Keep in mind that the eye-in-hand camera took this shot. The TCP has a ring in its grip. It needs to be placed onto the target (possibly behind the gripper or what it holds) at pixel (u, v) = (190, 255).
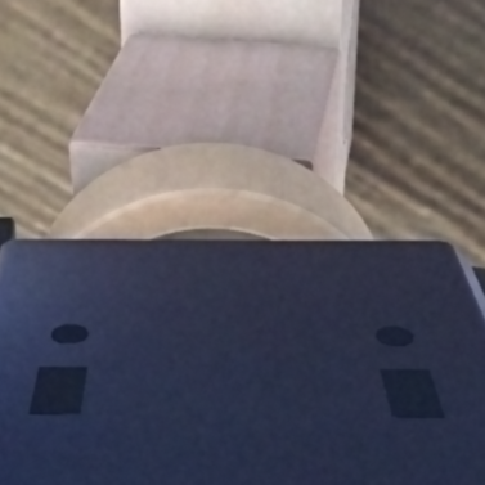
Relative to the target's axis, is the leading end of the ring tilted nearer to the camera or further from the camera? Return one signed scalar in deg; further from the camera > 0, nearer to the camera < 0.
14
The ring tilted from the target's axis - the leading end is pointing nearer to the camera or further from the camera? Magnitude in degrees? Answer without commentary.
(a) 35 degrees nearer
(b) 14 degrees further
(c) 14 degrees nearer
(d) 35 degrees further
b
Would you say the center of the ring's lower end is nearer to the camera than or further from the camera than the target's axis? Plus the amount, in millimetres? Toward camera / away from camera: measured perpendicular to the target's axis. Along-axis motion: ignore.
further, 1.8 mm
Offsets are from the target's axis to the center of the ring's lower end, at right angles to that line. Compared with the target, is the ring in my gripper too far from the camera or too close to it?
It's too far from the camera.
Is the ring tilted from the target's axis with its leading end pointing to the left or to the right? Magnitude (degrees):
left, 8 degrees
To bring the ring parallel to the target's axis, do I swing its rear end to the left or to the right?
left
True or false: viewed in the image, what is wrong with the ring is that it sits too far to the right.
True
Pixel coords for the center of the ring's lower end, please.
[207, 312]
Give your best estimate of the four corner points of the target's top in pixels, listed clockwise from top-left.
[64, 138], [317, 159], [306, 365], [80, 338]
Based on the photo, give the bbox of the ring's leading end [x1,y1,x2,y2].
[28, 142, 387, 463]
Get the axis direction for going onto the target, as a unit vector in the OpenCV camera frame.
[0.22, -0.58, 0.79]
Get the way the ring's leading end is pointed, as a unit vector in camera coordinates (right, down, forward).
[0.03, -0.42, 0.91]
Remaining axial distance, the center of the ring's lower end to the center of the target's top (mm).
7.1 mm
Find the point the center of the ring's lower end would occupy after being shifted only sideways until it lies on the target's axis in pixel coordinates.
[178, 289]
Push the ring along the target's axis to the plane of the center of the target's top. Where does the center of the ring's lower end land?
[218, 277]
